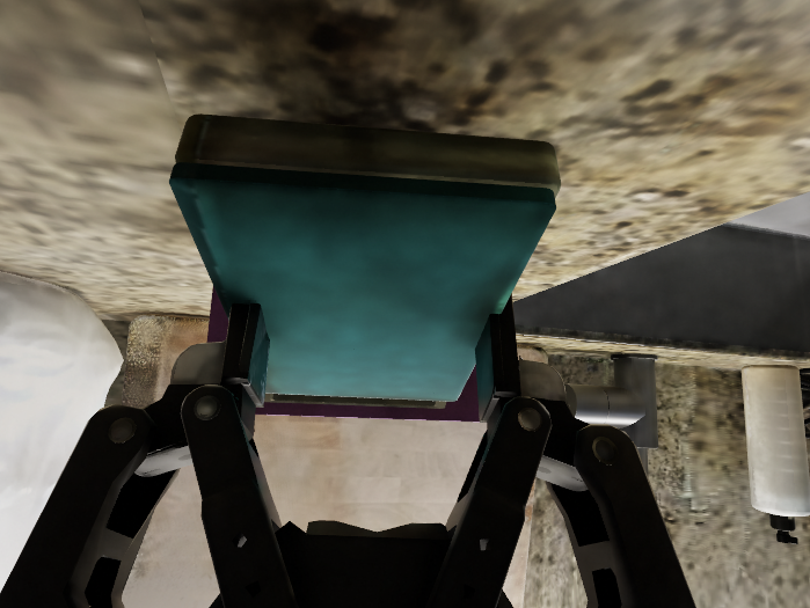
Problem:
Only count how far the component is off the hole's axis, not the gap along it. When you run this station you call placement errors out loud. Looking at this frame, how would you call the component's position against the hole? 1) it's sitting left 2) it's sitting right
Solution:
2
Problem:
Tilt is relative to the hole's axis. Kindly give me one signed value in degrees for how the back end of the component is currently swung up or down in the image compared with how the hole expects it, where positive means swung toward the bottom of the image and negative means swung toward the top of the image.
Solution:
-19°
